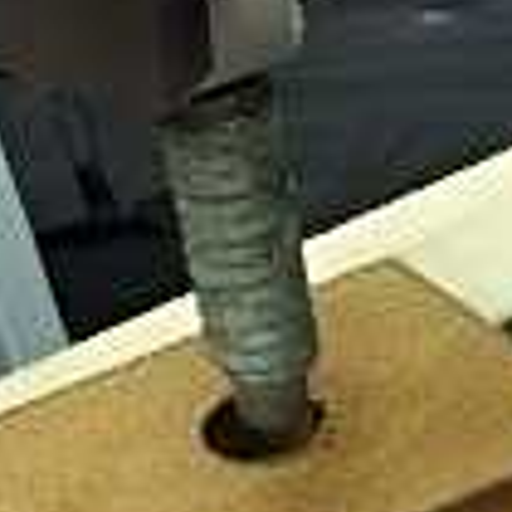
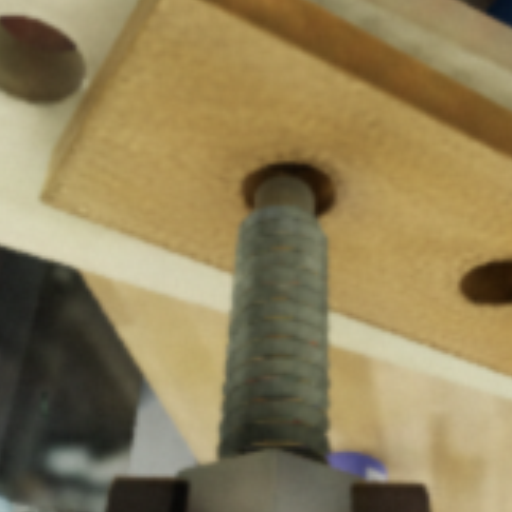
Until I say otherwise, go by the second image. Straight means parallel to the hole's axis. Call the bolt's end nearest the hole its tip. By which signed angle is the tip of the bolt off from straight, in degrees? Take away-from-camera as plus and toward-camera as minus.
+7°

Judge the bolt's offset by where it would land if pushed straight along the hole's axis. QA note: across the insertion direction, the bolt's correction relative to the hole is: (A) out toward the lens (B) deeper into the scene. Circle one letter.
B

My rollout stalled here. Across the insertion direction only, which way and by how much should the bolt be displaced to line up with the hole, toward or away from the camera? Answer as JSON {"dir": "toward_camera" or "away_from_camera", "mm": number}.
{"dir": "away_from_camera", "mm": 1.8}
